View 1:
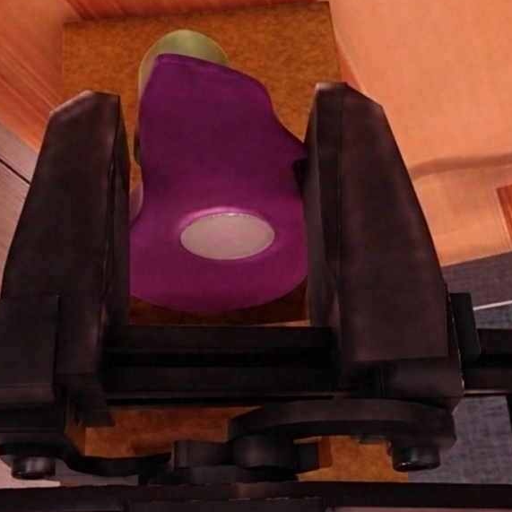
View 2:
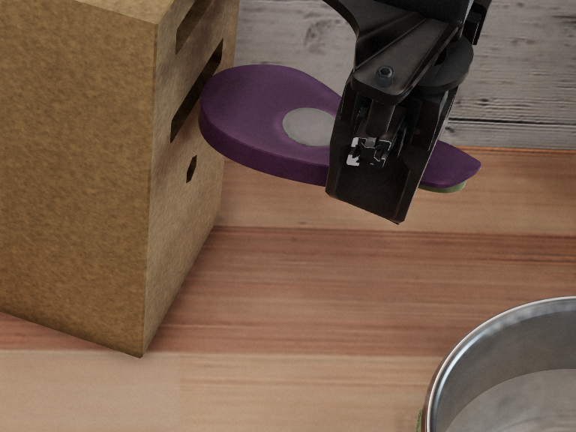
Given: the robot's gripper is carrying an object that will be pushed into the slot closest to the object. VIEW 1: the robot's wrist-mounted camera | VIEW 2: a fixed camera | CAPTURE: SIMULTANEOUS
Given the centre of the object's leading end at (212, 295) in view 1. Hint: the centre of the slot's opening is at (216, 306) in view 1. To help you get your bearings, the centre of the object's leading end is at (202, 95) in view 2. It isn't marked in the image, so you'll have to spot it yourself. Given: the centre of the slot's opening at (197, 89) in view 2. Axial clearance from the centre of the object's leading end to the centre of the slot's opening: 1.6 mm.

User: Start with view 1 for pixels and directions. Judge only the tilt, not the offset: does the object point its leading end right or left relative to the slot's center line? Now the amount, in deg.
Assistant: 1° right

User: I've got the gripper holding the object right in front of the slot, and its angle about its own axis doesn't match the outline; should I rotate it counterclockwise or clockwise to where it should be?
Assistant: Rotate it 2° counterclockwise.

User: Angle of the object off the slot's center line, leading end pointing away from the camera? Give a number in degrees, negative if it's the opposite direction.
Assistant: -1

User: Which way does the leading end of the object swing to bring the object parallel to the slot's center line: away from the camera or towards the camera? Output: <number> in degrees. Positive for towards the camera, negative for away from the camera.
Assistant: -1

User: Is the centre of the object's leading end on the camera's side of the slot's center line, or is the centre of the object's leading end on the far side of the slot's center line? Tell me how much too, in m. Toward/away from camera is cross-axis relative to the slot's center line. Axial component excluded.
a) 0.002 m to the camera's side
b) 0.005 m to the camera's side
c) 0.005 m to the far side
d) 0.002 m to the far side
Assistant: d

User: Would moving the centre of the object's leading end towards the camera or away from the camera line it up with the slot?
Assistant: Towards

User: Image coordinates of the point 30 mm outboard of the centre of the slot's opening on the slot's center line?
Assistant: (213, 250)

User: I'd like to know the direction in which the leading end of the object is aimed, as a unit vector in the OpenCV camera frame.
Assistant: [0.08, 0.44, 0.89]

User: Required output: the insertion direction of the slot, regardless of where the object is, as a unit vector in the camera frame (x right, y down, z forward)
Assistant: [0.06, 0.43, 0.90]

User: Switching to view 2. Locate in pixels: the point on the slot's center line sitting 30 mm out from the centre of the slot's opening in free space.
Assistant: (289, 117)

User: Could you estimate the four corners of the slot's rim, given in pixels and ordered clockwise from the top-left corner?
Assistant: (223, 35), (221, 61), (169, 145), (171, 120)

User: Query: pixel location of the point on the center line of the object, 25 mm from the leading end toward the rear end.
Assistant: (279, 118)

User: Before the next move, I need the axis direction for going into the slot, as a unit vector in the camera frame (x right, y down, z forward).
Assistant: [-0.94, -0.29, 0.16]

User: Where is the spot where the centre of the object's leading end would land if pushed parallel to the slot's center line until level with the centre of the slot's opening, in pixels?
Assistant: (197, 93)

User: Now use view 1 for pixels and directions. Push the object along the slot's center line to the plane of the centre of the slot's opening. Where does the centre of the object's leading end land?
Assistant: (213, 298)

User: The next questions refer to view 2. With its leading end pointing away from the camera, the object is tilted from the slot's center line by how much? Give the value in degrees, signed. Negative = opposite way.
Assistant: -1
